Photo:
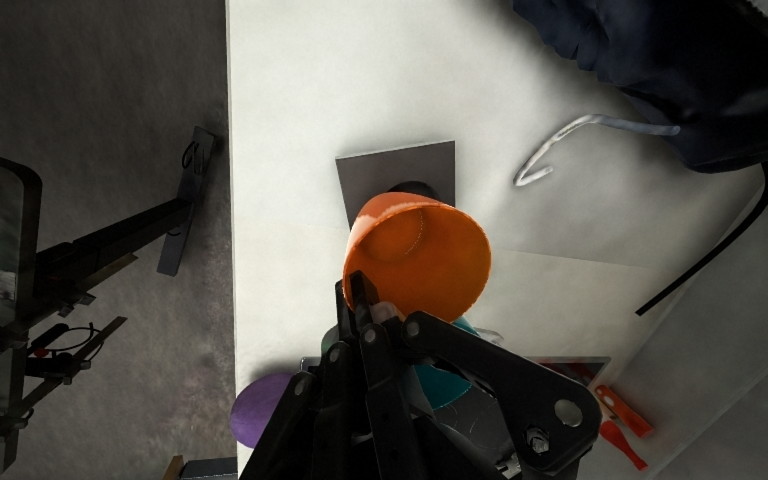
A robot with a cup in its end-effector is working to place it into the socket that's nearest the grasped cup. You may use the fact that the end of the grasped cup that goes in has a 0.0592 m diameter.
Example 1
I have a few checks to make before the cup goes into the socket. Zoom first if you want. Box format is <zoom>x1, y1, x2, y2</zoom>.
<zoom>250, 120, 450, 320</zoom>
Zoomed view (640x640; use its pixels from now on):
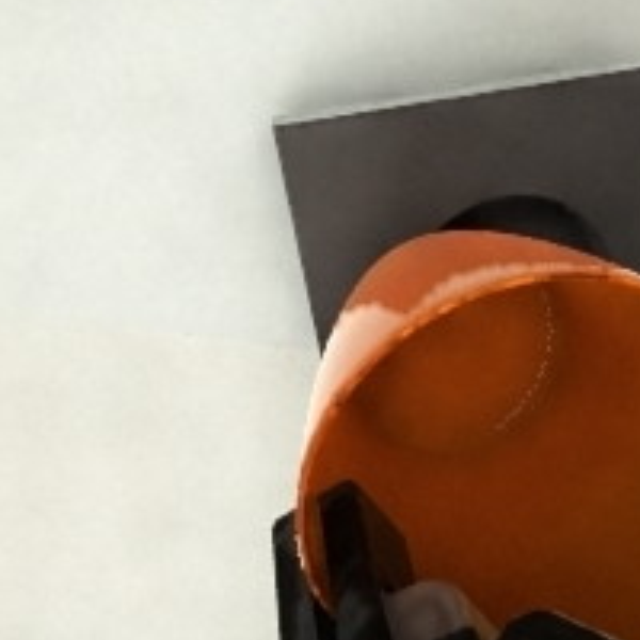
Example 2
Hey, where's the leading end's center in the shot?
(445, 333)
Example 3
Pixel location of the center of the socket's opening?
(512, 309)
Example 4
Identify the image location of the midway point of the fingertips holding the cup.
(339, 526)
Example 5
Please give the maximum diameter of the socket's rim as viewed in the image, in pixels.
228
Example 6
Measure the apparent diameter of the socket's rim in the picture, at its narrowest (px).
204
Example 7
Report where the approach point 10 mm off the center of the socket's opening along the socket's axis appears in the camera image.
(523, 321)
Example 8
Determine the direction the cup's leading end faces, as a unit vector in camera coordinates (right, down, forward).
[-0.18, -0.41, 0.89]
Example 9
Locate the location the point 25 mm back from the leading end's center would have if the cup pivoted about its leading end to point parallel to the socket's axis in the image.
(468, 371)
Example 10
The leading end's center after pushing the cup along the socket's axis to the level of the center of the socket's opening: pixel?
(435, 315)
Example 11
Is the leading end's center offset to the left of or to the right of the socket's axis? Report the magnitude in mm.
21.0 mm left
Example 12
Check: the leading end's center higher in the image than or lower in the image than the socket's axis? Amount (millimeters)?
0.6 mm lower
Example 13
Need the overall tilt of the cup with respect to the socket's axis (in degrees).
1
